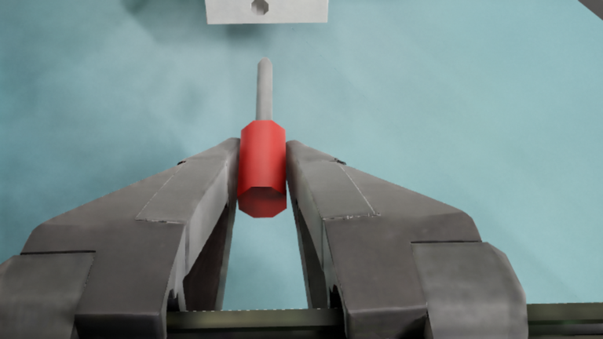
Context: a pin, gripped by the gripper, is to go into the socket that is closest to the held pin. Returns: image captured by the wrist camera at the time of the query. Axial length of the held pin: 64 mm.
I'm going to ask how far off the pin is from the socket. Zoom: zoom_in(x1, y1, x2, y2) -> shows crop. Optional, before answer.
zoom_in(200, 0, 350, 150)
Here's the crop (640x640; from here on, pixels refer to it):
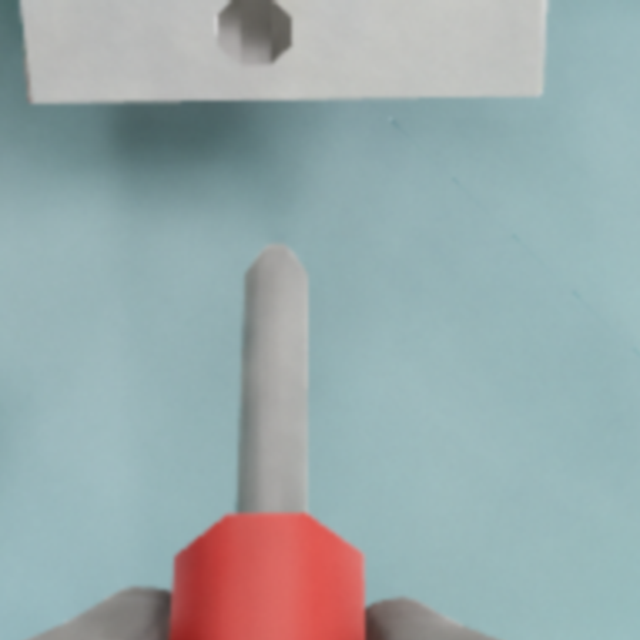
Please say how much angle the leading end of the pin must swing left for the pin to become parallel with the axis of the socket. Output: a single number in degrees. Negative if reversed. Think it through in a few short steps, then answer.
Leading end at [277, 255]
30 mm back along its center line: [272, 504]
If it were straight, that would be at [276, 489]
The difference has a component of 4.6 px left
At about 13.97 px/mm, that's 4.6 / 13.97 = 0.3 mm
Its tail end leans asin(0.3 / 30) = 1° that way, so its leading end points right
Answer: 1
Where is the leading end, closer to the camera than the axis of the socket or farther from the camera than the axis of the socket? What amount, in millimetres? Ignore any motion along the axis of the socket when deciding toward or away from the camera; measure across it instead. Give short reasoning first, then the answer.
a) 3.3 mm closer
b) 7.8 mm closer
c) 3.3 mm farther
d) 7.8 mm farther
Leading end at [277, 255], socket at [253, 31]
Gap along the axis ≈ 21.9 mm
Pushed straight in, it lands at [277, 114]
Its miss has a component of 82.7 px farther from the camera
Scale that way ≈ 10.55 px/mm
Offset = 82.7 / 10.55 = 7.8 mm
Answer: d
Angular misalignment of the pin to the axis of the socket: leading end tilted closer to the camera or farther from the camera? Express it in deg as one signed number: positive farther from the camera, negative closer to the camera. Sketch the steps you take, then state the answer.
Leading end at [277, 255]
30 mm back along its center line: [272, 504]
If it were straight, that would be at [276, 489]
The difference has a component of 15.4 px farther from the camera
At about 10.92 px/mm, that's 15.4 / 10.92 = 1.4 mm
Its tail end leans asin(1.4 / 30) = 3° that way, so its leading end points closer to the camera
Answer: -3
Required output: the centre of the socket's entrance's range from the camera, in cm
21.3 cm
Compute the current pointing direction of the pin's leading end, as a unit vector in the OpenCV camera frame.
[-0.03, -0.73, 0.68]
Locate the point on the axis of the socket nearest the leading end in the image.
[251, 169]
